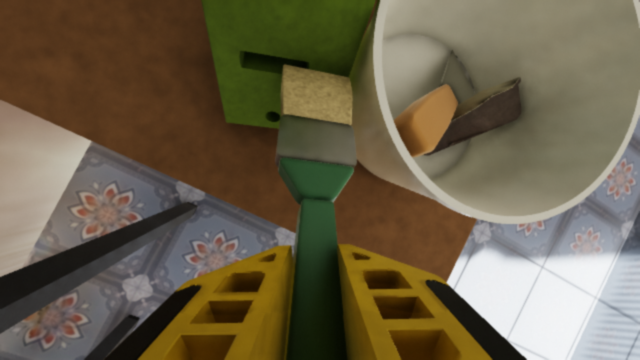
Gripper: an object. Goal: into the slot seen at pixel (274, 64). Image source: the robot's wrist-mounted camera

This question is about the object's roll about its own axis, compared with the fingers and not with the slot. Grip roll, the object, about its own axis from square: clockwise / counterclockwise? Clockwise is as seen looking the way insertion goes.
clockwise

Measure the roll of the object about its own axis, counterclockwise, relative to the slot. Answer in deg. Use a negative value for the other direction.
-2

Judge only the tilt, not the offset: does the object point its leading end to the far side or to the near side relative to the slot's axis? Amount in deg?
2° to the far side

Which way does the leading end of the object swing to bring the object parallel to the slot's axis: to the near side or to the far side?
near side

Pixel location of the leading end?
[316, 74]

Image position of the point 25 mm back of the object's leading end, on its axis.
[316, 100]

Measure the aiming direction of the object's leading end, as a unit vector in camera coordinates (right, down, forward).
[0.00, -0.85, 0.53]

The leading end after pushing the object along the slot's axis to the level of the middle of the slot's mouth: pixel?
[316, 65]
